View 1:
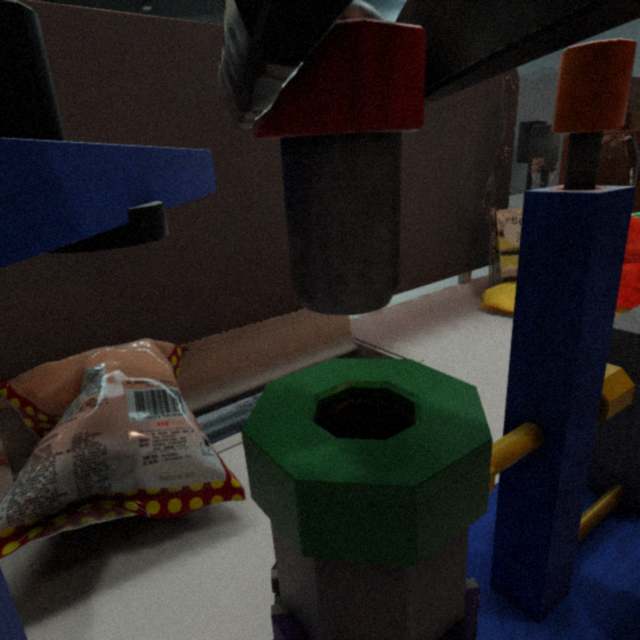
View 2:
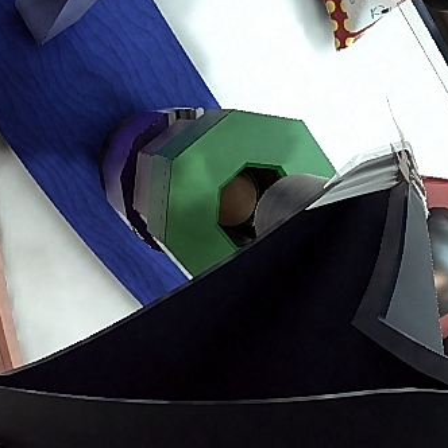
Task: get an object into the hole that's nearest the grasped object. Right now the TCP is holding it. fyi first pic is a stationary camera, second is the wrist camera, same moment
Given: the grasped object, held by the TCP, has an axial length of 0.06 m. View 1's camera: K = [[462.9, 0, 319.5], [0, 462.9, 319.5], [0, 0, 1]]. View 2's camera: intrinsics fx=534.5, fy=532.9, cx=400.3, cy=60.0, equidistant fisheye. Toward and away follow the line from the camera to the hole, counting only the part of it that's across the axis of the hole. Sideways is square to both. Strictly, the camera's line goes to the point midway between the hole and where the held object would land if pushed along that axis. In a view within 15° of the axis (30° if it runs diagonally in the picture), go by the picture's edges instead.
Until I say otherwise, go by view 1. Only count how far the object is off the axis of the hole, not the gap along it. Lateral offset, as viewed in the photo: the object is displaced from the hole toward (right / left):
Left
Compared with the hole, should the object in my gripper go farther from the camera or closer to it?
It should go farther from the camera.
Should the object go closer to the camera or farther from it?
Farther
